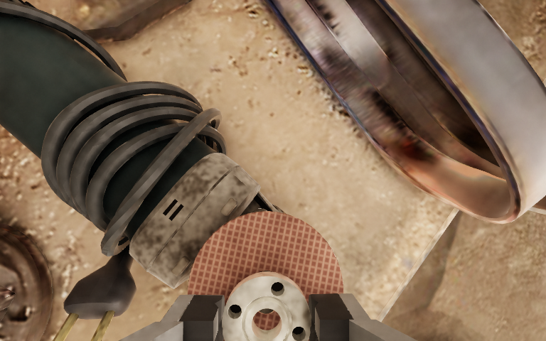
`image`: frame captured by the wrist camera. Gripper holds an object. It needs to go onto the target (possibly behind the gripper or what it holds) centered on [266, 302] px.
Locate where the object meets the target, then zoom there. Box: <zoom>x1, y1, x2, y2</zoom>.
<zoom>170, 201, 310, 341</zoom>
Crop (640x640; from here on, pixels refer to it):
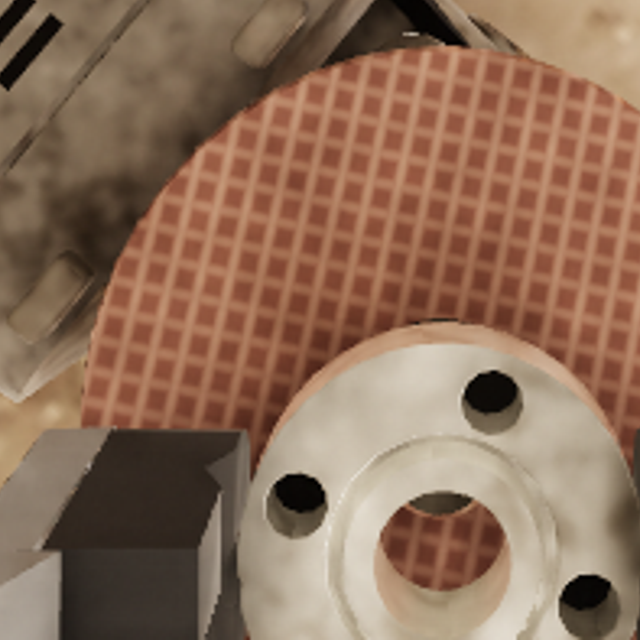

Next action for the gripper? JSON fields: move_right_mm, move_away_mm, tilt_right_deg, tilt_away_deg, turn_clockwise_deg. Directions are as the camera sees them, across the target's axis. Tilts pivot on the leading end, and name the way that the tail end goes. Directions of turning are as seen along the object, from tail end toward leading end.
{"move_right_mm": -0.2, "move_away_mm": -4.0, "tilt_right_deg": 0, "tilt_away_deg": -1, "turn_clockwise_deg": 0}
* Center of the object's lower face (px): (442, 522)
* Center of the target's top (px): (439, 463)
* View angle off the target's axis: 21.9 degrees
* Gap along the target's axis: 0.7 mm
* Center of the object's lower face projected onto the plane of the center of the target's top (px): (442, 517)
